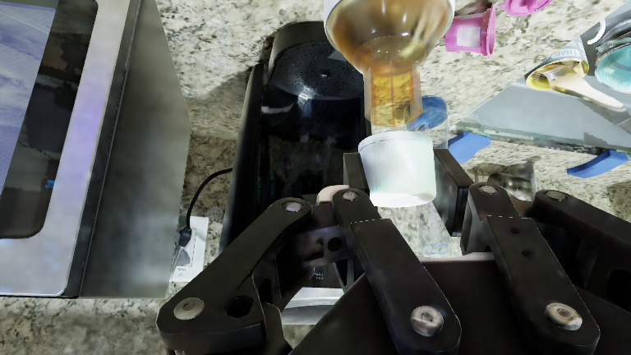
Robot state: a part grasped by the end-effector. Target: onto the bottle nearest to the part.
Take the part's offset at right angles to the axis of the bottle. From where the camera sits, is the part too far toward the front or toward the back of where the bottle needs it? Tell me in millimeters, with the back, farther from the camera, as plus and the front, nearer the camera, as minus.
-8 mm

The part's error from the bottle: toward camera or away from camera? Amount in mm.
Toward camera, 8 mm.
